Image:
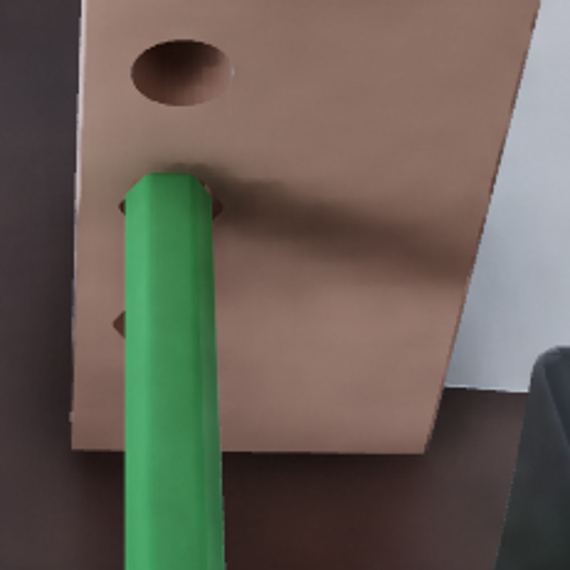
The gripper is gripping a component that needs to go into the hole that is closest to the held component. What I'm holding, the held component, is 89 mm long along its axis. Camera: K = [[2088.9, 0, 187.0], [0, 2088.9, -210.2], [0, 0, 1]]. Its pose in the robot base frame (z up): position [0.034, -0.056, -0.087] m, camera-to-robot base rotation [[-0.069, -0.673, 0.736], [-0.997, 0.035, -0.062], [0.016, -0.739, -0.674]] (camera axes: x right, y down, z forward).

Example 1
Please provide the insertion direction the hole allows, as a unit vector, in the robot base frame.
[1.00, -0.05, 0.00]
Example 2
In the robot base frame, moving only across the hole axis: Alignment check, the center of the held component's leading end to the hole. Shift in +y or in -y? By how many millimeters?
0.3 mm -y
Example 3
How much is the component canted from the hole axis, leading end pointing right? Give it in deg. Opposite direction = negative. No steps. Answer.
0
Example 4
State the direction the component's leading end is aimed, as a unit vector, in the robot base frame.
[1.00, -0.05, 0.03]
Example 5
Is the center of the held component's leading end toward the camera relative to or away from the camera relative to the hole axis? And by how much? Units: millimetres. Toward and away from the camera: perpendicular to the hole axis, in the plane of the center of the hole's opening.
3.5 mm toward
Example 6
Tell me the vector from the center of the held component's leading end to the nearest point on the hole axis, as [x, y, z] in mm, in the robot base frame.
[0.0, -0.3, -3.5]
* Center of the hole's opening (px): [171, 207]
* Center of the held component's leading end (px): [168, 193]
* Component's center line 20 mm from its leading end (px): [171, 393]
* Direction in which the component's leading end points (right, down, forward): [-0.02, -0.69, 0.72]
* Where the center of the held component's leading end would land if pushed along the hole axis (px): [168, 184]
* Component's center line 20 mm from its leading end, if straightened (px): [171, 390]
